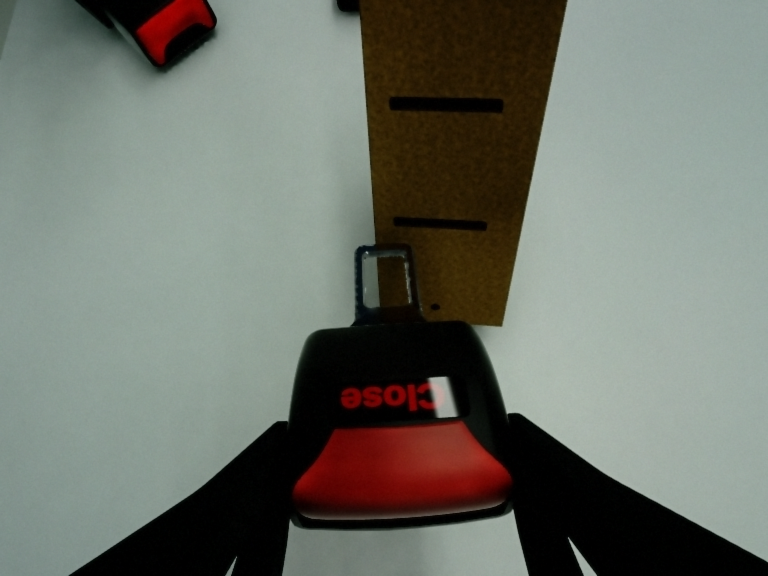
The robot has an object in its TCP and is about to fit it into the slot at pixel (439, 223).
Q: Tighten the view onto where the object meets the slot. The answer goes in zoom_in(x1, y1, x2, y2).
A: zoom_in(150, 146, 580, 576)
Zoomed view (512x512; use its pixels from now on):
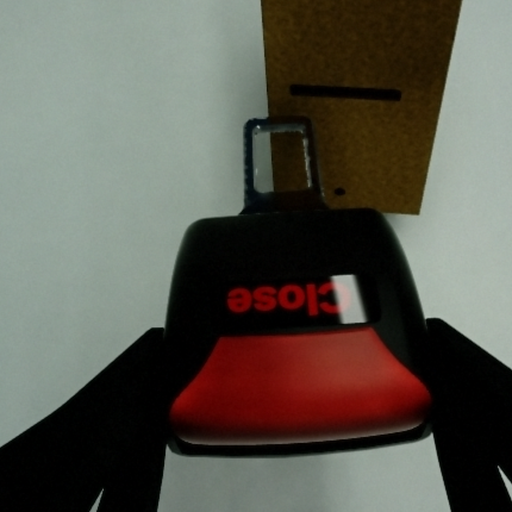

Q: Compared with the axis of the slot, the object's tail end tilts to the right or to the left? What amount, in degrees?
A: 11° right

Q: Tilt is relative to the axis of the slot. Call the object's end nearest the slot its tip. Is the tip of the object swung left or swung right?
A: It's swung left.

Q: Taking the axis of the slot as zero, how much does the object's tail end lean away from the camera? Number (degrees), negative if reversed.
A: 1

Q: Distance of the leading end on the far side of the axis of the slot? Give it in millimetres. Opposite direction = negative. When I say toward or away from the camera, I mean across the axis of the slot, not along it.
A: 4.9

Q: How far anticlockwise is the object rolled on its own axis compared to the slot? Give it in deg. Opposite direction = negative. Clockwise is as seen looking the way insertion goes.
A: -1

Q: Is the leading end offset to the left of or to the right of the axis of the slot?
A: Left

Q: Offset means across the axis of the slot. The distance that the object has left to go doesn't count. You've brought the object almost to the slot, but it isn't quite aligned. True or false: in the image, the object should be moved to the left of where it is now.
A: False

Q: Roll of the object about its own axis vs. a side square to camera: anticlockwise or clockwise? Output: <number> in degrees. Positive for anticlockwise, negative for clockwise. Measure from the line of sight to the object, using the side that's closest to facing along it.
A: -1
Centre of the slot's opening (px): [344, 92]
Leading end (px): [277, 118]
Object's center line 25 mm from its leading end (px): [282, 184]
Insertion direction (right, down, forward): [0.14, -0.70, 0.70]
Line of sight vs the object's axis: 42°
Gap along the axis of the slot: 10.1 mm
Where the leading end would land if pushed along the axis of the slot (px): [282, 96]
